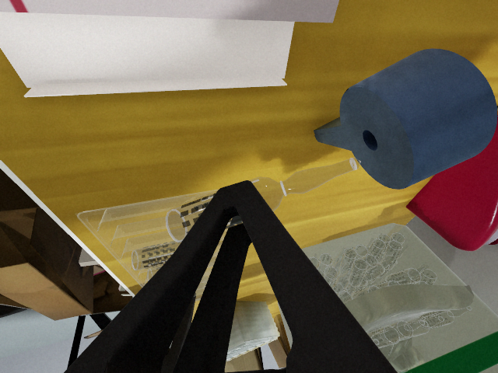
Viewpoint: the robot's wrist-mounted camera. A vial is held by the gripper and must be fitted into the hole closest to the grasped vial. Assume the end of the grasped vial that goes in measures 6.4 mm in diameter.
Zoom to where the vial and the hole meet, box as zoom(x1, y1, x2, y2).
zoom(290, 110, 400, 220)
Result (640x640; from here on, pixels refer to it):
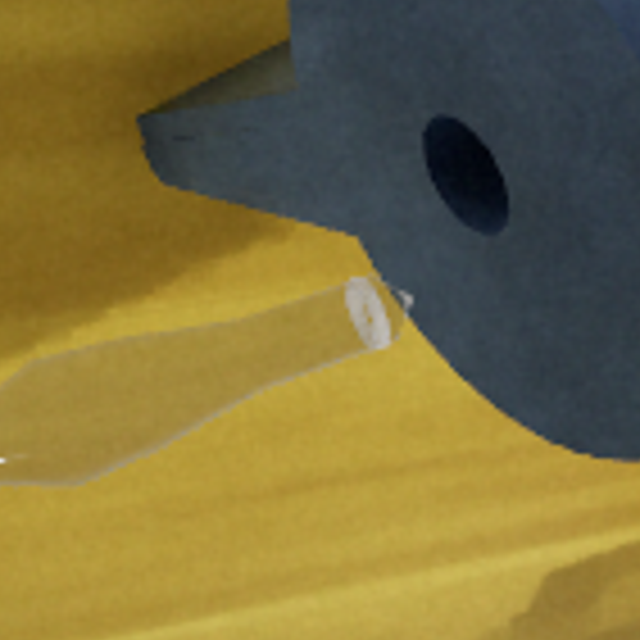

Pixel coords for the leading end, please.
(412, 297)

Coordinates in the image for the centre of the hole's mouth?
(464, 176)

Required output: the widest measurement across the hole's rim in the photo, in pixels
132 px

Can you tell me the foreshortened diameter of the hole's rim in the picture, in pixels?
65 px

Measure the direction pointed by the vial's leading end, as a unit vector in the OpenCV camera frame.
[0.93, -0.33, -0.18]

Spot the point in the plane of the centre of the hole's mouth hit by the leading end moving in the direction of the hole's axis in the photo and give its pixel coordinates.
(460, 274)

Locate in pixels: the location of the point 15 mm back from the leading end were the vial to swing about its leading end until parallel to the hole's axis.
(205, 398)

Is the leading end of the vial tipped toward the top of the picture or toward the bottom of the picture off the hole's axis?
Down

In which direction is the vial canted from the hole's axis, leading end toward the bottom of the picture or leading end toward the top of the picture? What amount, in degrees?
Down, 7°

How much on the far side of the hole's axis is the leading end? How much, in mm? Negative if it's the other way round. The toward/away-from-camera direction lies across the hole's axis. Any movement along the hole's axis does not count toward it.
+7.1

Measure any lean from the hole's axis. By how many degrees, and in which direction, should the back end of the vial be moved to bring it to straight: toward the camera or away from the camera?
3°, toward the camera

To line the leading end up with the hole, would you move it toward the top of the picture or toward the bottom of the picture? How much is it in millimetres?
Up, 5.6 mm

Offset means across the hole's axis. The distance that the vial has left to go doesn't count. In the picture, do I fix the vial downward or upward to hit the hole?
Fix it upward in the picture.
